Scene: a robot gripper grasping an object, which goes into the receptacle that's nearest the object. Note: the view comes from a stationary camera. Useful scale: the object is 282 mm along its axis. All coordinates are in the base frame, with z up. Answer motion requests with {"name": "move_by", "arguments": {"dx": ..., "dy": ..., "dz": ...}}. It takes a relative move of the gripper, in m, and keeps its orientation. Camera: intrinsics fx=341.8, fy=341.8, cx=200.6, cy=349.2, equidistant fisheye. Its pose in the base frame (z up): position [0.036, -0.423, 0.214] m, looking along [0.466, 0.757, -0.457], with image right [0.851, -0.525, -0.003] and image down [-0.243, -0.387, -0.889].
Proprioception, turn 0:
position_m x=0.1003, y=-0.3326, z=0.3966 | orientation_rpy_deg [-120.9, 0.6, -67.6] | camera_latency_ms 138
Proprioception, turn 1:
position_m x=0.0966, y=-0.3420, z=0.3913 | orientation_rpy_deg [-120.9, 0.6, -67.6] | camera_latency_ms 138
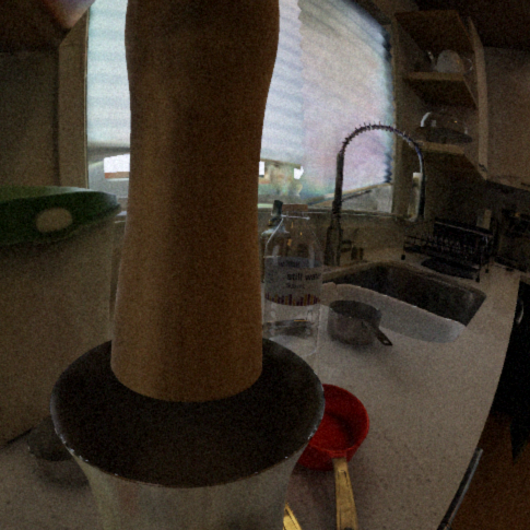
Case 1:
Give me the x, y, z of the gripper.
x=0.0966, y=-0.3420, z=0.3913
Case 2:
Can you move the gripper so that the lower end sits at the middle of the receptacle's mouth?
{"name": "move_by", "arguments": {"dx": -0.0002, "dy": -0.0001, "dz": -0.0057}}
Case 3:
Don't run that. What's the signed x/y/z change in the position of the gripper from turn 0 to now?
x=-0.0037, y=-0.0094, z=-0.0053
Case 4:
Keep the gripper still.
{"name": "move_by", "arguments": {"dx": 0.0000, "dy": 0.0000, "dz": 0.0000}}
